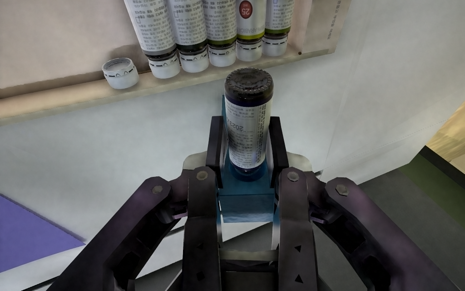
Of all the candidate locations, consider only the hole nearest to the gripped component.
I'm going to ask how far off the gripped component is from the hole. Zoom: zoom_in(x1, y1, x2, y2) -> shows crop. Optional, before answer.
zoom_in(120, 60, 310, 250)
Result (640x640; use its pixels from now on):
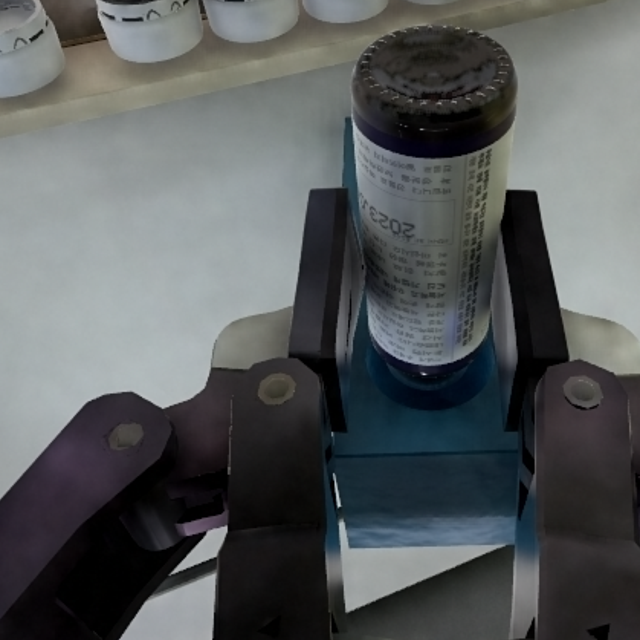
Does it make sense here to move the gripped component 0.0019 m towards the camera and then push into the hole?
No. That move goes the wrong way. Shift the gripped component 0.0019 m away from the camera. Then slide it straight in.
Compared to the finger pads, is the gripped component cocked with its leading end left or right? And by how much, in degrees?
0°
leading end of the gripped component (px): (427, 354)
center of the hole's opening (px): (429, 355)
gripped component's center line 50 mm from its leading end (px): (431, 174)
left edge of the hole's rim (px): (366, 354)
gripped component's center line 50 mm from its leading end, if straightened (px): (429, 170)
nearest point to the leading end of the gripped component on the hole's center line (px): (429, 347)
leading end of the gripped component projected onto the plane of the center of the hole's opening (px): (427, 362)
